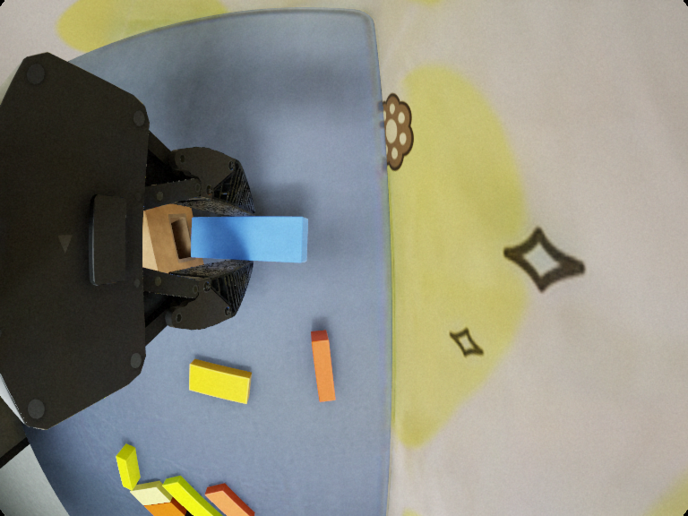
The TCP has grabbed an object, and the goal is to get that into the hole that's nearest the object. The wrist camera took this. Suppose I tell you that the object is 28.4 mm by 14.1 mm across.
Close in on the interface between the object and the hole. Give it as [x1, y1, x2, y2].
[130, 110, 330, 310]
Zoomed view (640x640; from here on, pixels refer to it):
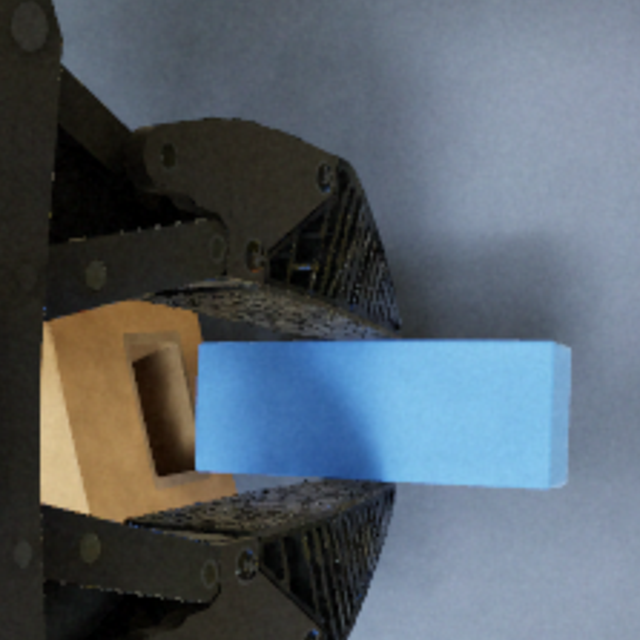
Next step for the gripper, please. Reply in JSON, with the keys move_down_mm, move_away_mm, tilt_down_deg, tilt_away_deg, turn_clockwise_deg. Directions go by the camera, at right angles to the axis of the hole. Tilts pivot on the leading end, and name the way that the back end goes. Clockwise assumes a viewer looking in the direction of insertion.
{"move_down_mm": -3.8, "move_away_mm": -8.3, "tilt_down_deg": -17, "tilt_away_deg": -5, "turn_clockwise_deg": -5}
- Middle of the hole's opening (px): (166, 407)
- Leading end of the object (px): (213, 407)
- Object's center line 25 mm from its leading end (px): (303, 409)
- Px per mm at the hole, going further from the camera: 3.1
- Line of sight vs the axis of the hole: 44°
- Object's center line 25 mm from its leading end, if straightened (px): (291, 378)
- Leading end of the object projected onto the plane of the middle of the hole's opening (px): (195, 414)
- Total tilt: 17°
